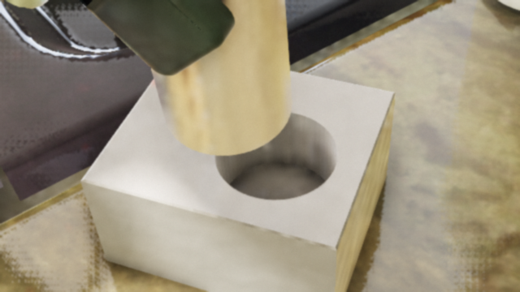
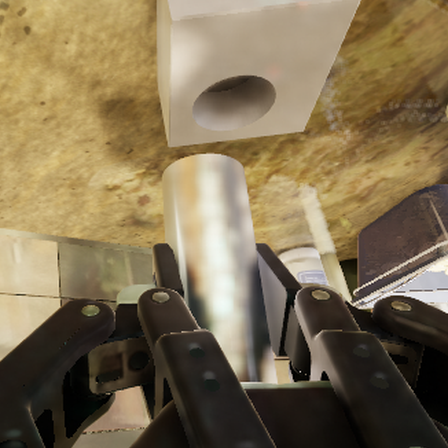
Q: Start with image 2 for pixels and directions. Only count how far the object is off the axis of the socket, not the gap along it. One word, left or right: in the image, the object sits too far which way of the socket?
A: left
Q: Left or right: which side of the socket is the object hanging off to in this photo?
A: left
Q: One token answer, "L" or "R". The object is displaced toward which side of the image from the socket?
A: L
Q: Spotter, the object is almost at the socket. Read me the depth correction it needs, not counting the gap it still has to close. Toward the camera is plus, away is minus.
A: -9 mm
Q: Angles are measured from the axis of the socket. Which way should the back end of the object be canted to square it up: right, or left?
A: It should be canted right.
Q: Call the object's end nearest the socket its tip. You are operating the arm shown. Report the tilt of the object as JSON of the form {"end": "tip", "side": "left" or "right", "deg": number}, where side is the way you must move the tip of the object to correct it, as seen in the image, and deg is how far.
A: {"end": "tip", "side": "left", "deg": 5}
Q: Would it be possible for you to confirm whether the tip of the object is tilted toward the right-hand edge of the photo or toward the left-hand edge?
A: It is tilted toward the right-hand edge.
